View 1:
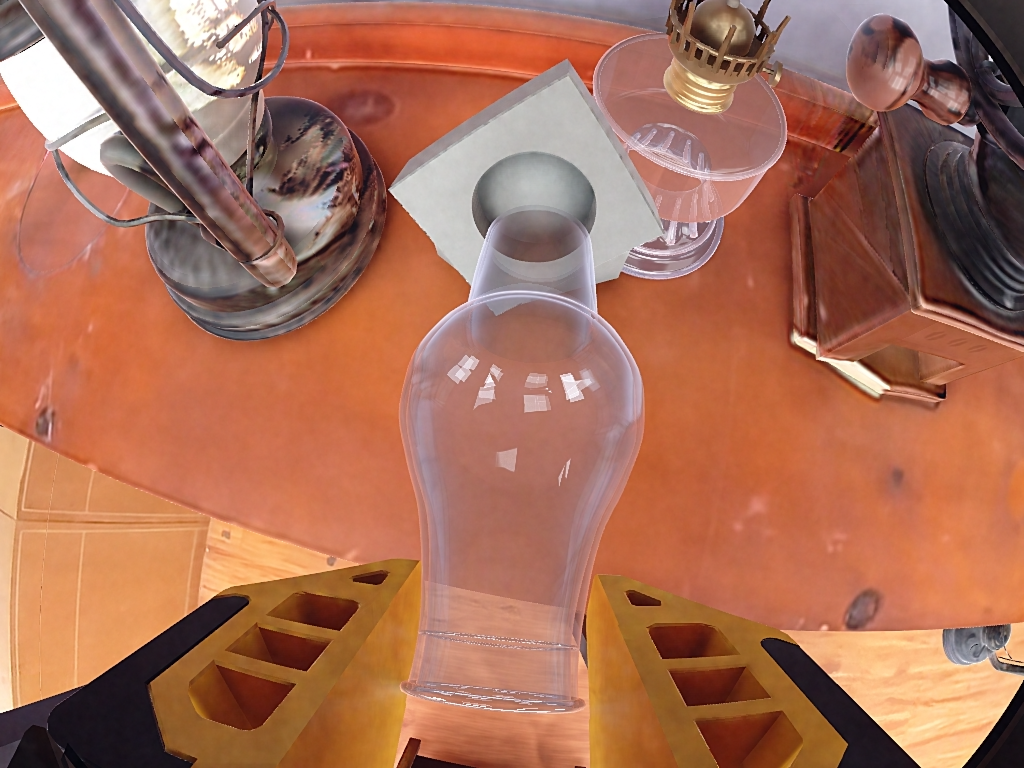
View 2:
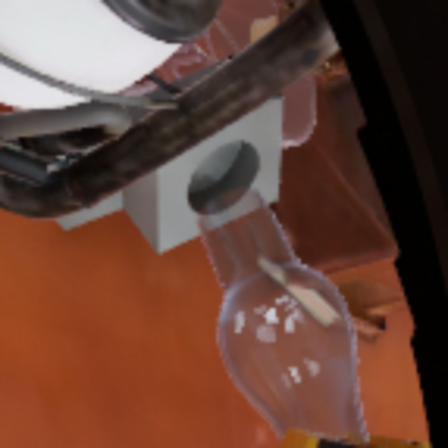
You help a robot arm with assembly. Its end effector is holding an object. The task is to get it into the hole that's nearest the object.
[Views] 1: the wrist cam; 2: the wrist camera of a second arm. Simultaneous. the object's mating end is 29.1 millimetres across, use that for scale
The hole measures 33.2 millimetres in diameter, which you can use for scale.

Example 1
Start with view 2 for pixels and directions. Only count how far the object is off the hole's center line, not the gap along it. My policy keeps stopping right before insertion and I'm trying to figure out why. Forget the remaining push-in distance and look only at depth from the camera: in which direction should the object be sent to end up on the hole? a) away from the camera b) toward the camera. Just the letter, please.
b
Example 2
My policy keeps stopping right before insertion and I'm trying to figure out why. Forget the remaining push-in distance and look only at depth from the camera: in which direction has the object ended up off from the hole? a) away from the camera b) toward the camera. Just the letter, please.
a
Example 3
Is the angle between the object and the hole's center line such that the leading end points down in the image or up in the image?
up
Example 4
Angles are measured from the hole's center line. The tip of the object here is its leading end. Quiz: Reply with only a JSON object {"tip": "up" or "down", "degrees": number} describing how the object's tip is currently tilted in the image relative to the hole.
{"tip": "up", "degrees": 13}
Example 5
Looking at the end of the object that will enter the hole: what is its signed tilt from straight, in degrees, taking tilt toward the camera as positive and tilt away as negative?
6°
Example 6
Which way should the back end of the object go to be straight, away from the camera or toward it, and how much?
Toward the camera, 6 degrees.
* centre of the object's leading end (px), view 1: (538, 245)
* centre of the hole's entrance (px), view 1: (533, 209)
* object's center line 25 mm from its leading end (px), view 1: (531, 320)
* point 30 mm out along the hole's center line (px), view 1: (527, 268)
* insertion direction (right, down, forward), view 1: [0.08, -0.70, 0.71]
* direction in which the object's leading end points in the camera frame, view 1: [0.09, -0.85, 0.52]
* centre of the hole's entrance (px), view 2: (223, 178)
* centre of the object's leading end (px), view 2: (229, 209)
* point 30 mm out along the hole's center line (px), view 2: (272, 241)
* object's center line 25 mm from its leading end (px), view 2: (259, 273)
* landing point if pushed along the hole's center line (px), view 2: (217, 194)
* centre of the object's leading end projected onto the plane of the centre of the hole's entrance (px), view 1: (539, 232)
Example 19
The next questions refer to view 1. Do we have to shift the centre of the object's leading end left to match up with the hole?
yes
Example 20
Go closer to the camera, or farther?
Closer.
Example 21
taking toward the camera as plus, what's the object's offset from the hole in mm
-6.7 mm
